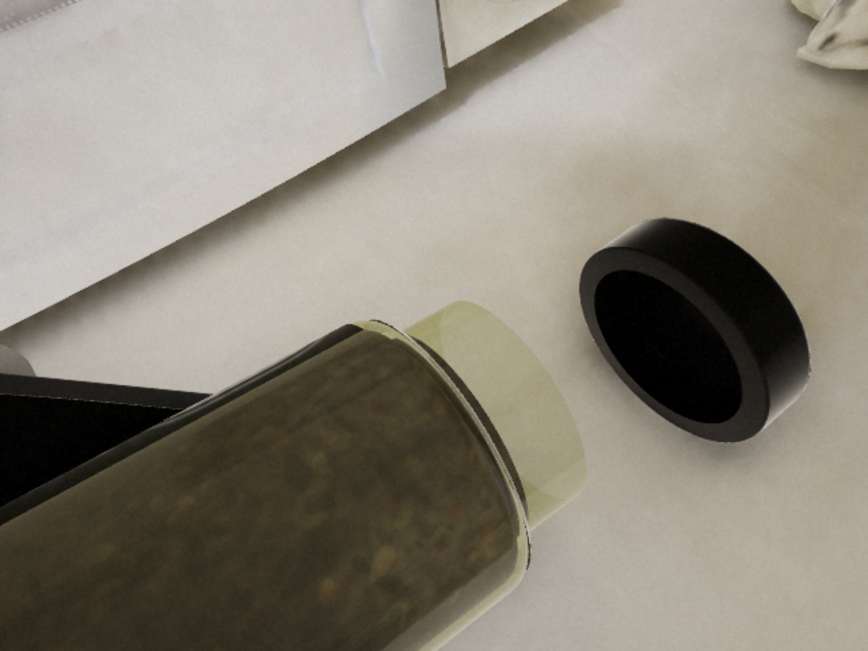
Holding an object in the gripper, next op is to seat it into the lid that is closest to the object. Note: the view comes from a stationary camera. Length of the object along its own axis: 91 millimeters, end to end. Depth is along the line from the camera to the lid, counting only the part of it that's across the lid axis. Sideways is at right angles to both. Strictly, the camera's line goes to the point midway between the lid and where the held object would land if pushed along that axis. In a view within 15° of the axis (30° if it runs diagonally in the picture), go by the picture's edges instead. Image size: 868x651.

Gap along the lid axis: 36.0 mm
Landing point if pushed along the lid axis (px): [669, 279]

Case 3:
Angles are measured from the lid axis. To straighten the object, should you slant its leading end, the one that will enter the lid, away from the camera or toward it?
toward

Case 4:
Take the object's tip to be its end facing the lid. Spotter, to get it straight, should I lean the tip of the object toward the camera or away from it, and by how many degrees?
Toward the camera, 6.1°
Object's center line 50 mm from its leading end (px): [196, 601]
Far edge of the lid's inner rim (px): [625, 371]
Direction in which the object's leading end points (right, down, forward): [0.82, -0.46, 0.35]

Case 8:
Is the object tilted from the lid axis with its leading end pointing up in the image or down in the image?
Down

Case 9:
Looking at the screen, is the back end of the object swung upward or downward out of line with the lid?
upward

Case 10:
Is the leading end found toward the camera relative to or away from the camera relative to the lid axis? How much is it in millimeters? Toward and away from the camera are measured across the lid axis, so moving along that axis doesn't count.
Toward, 16.8 mm

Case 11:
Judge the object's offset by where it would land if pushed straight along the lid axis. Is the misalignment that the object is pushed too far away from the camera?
No
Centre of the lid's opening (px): [660, 348]
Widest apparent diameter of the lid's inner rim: 191 px
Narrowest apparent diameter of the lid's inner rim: 96 px
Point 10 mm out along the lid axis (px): [623, 377]
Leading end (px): [505, 401]
